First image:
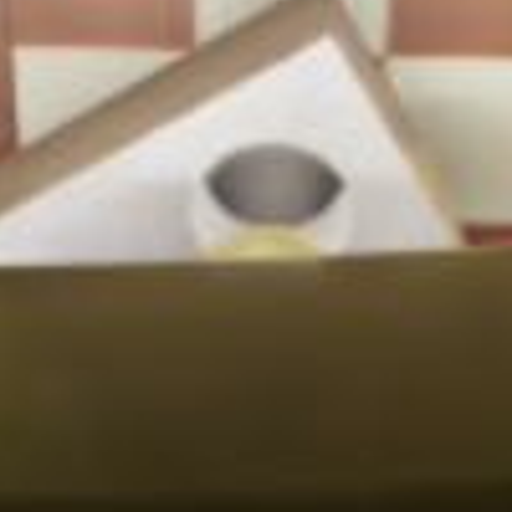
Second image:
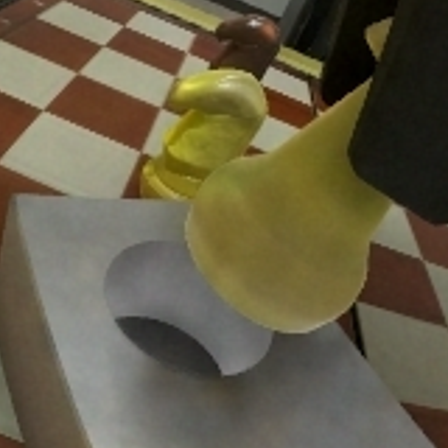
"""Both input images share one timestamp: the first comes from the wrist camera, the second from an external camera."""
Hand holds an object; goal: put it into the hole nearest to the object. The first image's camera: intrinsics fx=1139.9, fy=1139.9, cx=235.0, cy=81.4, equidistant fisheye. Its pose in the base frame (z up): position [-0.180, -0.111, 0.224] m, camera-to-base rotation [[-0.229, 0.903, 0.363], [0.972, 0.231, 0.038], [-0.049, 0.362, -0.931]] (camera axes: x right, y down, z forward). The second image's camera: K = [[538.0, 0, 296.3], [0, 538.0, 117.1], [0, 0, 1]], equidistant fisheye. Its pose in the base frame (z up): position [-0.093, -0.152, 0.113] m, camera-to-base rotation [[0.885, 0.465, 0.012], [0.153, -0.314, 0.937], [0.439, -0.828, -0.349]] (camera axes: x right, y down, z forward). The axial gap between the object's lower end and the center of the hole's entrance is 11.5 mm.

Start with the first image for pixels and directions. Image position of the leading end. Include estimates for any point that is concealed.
(268, 283)
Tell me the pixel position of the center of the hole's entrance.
(272, 216)
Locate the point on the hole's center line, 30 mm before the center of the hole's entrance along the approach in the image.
(267, 315)
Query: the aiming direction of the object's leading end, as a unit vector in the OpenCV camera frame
[0.04, -0.54, 0.84]
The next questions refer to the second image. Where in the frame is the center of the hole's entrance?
(191, 302)
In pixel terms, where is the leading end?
(259, 263)
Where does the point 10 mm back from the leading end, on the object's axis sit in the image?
(303, 215)
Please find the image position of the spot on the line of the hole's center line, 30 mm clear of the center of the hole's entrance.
(276, 139)
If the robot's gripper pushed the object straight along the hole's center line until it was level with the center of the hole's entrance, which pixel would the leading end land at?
(228, 315)
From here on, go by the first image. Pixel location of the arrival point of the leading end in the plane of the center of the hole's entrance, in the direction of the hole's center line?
(270, 247)
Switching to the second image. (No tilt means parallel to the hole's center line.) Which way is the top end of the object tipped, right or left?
It's tipped right.
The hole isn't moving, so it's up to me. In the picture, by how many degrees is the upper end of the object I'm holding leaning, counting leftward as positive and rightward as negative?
-11.1°
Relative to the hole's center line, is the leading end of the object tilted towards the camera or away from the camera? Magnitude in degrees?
3.6° towards
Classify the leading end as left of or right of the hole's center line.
Right
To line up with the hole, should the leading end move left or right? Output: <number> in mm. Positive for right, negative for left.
-5.8
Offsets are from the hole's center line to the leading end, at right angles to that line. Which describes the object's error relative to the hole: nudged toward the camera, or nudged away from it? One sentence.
It's nudged away from the camera.
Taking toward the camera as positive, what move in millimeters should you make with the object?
1.4 mm
